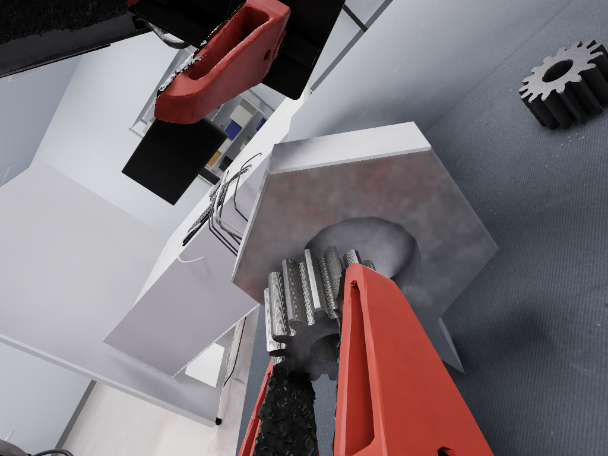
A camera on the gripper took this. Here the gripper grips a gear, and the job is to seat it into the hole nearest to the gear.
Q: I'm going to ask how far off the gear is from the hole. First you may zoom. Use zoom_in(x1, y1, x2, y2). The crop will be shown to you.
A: zoom_in(190, 60, 510, 380)
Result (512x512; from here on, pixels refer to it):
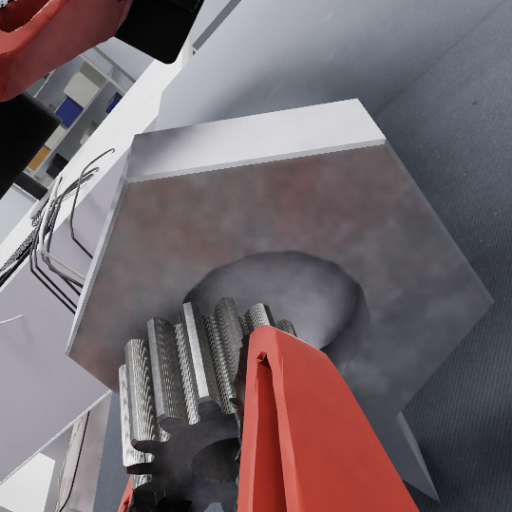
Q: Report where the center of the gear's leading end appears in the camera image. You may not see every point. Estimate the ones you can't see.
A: (210, 363)
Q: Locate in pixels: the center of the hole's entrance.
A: (271, 330)
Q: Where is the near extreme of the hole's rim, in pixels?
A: (266, 250)
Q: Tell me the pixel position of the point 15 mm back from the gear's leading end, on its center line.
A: (221, 417)
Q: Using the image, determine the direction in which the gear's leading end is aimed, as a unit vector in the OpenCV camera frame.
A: [-0.12, -0.63, 0.77]
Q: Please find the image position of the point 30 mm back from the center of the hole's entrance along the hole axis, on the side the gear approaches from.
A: (290, 435)
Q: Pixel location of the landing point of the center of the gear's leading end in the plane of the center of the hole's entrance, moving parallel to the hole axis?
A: (209, 351)
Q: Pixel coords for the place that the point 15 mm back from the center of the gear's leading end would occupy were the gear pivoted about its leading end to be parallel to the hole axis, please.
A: (212, 413)
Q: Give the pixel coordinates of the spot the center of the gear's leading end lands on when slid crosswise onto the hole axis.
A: (274, 342)
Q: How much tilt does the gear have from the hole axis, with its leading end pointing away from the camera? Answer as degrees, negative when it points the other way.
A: -6
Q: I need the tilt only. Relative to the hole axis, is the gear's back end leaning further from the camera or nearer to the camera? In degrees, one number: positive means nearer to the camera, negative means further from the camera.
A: -6
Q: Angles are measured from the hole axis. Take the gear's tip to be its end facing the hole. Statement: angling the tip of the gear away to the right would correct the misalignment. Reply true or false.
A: true
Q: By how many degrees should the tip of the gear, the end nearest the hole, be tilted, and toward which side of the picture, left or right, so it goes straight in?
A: 7° to the right
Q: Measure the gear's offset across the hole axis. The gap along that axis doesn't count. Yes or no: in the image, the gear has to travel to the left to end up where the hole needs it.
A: No
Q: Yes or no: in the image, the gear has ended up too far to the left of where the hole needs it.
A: Yes
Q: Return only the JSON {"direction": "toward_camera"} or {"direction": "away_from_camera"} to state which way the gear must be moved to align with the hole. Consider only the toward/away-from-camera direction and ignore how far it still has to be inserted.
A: {"direction": "toward_camera"}
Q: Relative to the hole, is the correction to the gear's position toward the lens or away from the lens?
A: Toward the lens
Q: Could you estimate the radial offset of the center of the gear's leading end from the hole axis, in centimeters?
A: 1.56
